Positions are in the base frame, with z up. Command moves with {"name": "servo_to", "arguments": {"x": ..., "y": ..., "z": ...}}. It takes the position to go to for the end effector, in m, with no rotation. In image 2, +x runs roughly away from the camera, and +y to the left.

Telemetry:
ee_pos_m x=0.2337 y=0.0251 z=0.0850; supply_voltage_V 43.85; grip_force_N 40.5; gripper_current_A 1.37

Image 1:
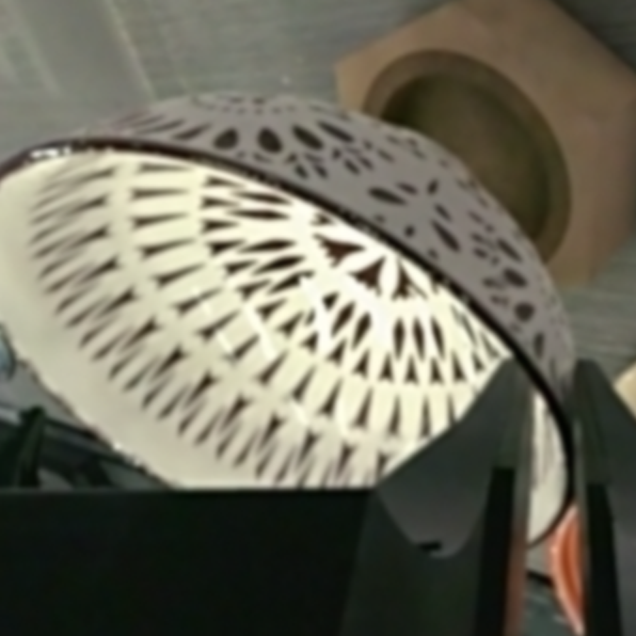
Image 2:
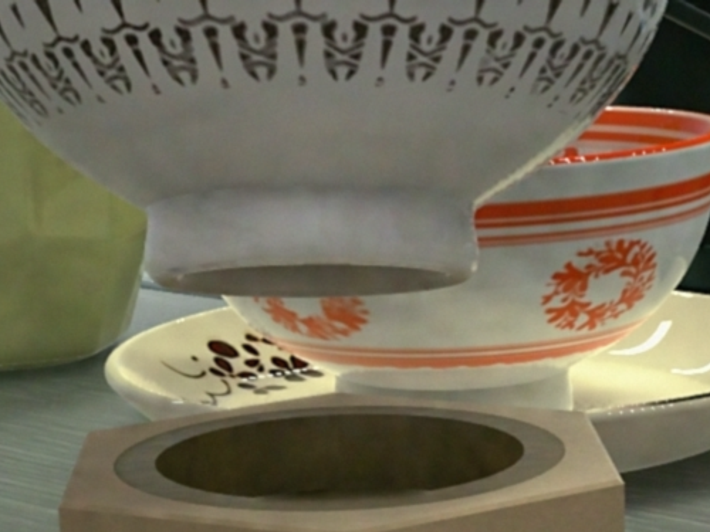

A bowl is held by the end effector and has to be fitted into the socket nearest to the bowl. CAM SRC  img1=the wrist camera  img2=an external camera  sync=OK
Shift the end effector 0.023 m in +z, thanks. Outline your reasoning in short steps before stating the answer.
Now at x=0.2337 y=0.0251 z=0.0850
Move by x=0.0000 y=0.0000 z=0.0230
x: 0.2337 + 0.0000 = 0.2337
y: 0.0251 + 0.0000 = 0.0251
z: 0.0850 + 0.0230 = 0.1080
Answer: {"name": "servo_to", "arguments": {"x": 0.2337, "y": 0.0251, "z": 0.1080}}

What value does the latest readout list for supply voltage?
43.85 V

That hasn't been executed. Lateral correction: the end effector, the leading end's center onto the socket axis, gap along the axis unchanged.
{"name": "servo_to", "arguments": {"x": 0.2345, "y": 0.0219, "z": 0.0850}}
